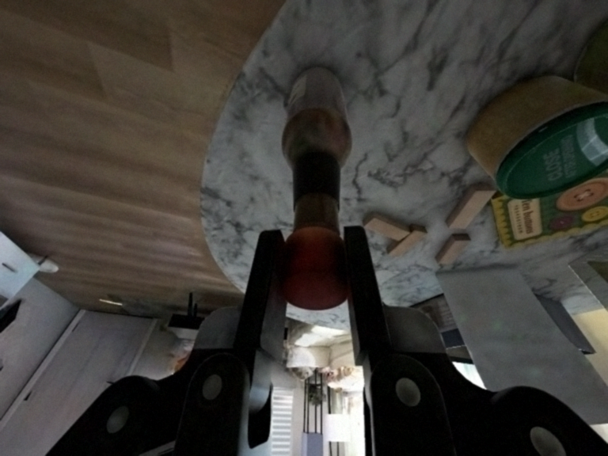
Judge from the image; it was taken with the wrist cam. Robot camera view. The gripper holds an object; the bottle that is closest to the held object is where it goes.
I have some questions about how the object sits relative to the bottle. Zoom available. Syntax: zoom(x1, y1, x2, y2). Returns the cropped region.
zoom(230, 180, 380, 330)
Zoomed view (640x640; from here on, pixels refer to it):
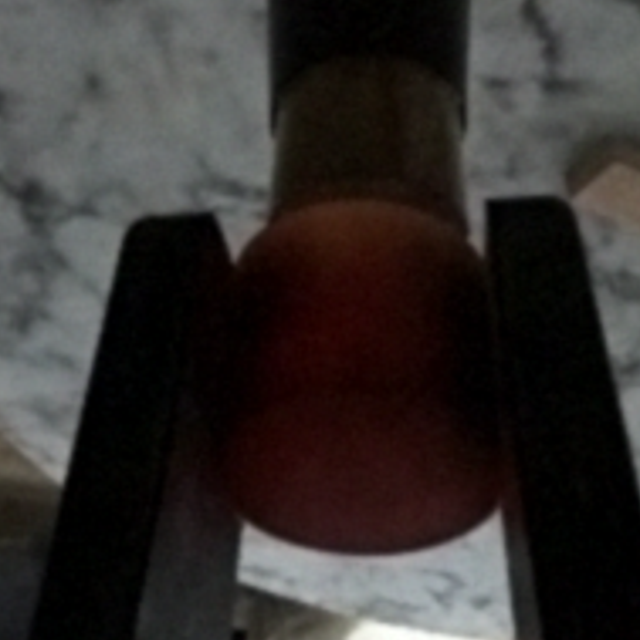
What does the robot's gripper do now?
Tilt the object's rear end 9° away from the camera, pivoting on its leading end. Shift the object 0.7 mm right and 3.1 mm away from the camera. Then guide it straight on.
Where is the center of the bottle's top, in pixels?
(367, 244)
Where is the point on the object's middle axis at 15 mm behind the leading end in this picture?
(353, 433)
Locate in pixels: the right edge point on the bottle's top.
(471, 244)
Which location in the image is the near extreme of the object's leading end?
(360, 198)
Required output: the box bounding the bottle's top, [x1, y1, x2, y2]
[264, 176, 469, 301]
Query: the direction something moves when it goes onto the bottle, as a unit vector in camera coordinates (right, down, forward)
[0.04, -0.76, 0.65]
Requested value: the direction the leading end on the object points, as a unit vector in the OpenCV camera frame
[0.07, -0.65, 0.76]
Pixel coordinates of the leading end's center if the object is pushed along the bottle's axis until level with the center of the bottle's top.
(360, 225)
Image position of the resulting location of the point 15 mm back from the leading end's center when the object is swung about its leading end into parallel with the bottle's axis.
(358, 448)
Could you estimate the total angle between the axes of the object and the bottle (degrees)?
9°
